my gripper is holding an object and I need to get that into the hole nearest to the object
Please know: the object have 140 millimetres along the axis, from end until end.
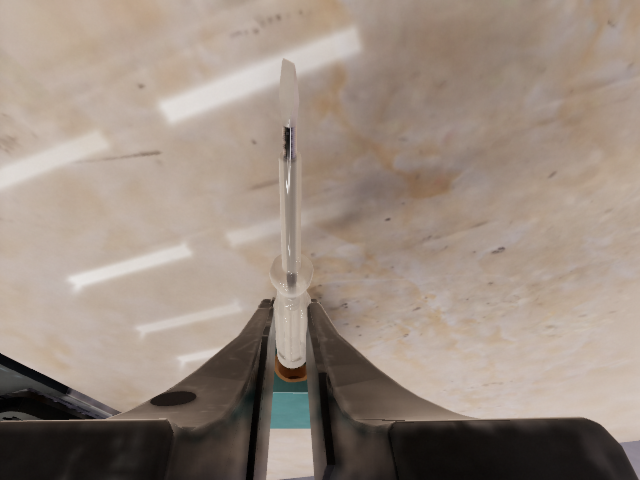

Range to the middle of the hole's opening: 18.4 cm
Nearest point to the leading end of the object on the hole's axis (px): (293, 362)
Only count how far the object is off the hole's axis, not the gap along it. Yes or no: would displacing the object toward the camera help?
Yes
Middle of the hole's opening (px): (293, 363)
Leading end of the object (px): (292, 358)
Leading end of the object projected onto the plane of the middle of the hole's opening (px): (293, 359)
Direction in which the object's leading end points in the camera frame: [-0.05, 0.64, 0.77]
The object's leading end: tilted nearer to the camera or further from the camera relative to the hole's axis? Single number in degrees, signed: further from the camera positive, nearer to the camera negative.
+5
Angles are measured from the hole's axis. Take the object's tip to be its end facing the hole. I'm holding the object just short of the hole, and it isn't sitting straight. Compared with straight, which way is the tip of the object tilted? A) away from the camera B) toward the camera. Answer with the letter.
A
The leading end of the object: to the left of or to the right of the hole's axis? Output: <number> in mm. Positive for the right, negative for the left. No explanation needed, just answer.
-0.4
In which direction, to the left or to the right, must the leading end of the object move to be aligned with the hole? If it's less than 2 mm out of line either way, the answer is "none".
none
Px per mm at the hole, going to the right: 2.1
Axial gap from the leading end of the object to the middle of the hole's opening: 1.2 mm
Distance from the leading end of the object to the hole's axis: 2.1 mm
